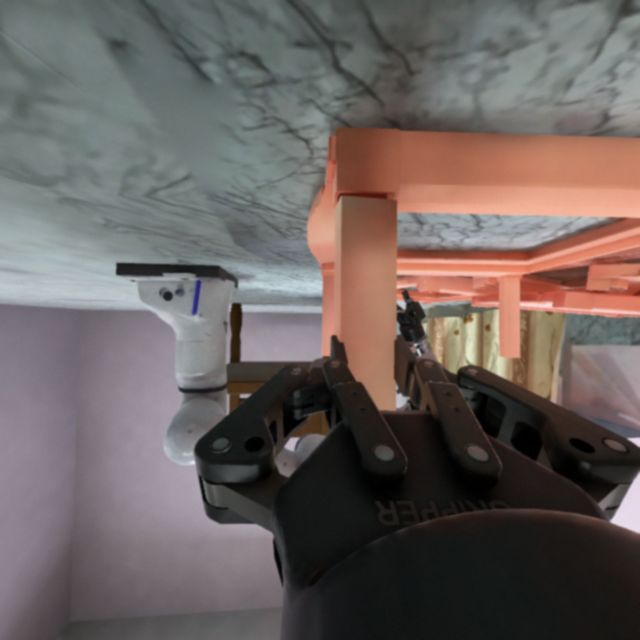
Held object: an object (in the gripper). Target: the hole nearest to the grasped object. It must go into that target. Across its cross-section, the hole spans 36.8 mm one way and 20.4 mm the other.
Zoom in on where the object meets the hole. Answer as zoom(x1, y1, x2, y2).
zoom(220, 130, 510, 420)
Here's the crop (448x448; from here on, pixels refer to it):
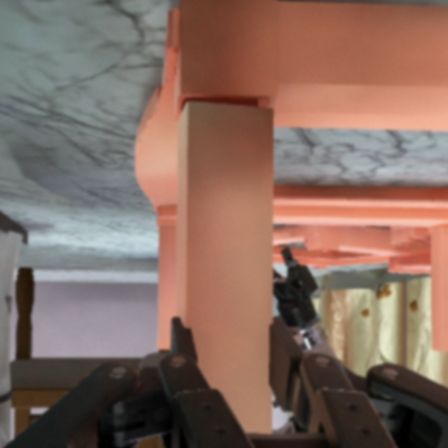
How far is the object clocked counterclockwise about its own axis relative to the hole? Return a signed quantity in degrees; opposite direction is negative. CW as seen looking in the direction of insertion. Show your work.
Across its leading end, its midline runs from (181, 112) to (265, 119)
Matched to the hole, that would run from (180, 115) to (266, 117)
So it's rolled about 7° clockwise
=> -7
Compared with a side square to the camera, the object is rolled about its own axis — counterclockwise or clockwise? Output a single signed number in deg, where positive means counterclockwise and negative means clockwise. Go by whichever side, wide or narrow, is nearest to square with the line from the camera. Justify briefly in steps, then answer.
Across its leading end, its midline runs from (181, 112) to (265, 119)
Square to the camera, that would run from (180, 118) to (268, 113)
So it's rolled about 18° clockwise
=> -18
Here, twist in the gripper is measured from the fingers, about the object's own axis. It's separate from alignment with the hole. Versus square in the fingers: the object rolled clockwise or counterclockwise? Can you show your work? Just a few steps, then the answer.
Across its leading end, its midline runs from (181, 112) to (265, 119)
Square in the fingers, that would run from (180, 115) to (267, 116)
So it's rolled about 7° clockwise
=> Clockwise
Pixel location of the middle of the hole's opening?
(223, 109)
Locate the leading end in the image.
(224, 116)
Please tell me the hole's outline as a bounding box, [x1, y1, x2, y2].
[178, 96, 273, 120]
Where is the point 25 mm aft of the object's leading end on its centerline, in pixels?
(223, 175)
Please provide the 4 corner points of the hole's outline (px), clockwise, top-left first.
(182, 96), (273, 98), (259, 120), (178, 119)
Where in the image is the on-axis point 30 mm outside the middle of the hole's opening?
(222, 179)
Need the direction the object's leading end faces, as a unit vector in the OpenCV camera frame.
[0.01, -1.00, 0.02]
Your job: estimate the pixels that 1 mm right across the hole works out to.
2.4
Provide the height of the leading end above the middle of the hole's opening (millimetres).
5.0
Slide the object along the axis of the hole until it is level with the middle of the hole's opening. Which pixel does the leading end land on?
(224, 104)
